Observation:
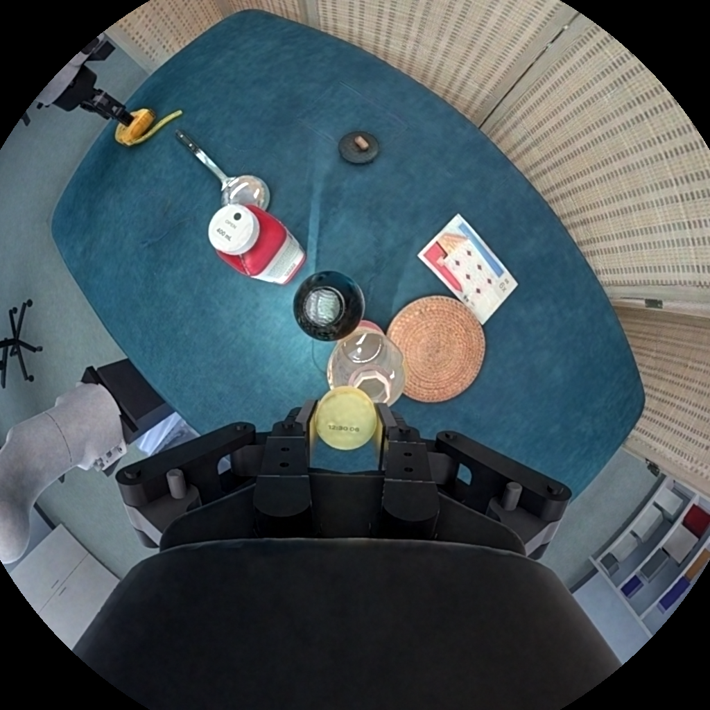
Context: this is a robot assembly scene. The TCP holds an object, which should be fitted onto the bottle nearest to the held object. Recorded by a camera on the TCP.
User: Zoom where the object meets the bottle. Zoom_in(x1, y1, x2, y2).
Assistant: zoom_in(280, 340, 410, 470)
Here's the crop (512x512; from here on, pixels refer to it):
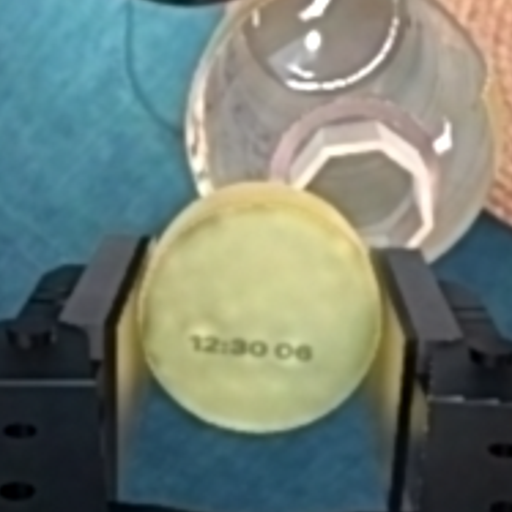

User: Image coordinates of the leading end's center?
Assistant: (260, 288)

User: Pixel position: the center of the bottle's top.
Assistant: (361, 210)

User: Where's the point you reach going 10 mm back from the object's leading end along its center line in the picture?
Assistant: (260, 307)

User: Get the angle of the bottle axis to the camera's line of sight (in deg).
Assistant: 19

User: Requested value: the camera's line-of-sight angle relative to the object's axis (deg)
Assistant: 14

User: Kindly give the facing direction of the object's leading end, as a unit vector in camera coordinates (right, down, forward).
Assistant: [-0.03, -0.04, 1.00]

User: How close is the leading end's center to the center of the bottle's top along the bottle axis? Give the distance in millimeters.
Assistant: 36.4 mm

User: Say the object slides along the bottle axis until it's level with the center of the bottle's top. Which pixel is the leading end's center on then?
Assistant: (264, 205)

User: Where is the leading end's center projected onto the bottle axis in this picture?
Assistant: (379, 293)

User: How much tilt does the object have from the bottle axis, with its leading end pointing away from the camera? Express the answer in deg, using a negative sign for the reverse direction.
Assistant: 9

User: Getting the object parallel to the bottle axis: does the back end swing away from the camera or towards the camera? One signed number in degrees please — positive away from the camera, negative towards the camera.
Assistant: 9

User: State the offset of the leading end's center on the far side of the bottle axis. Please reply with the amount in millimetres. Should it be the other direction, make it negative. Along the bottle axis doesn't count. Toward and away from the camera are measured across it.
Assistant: -2.2

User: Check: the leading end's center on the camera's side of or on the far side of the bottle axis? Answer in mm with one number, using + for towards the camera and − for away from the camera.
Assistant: 2.2
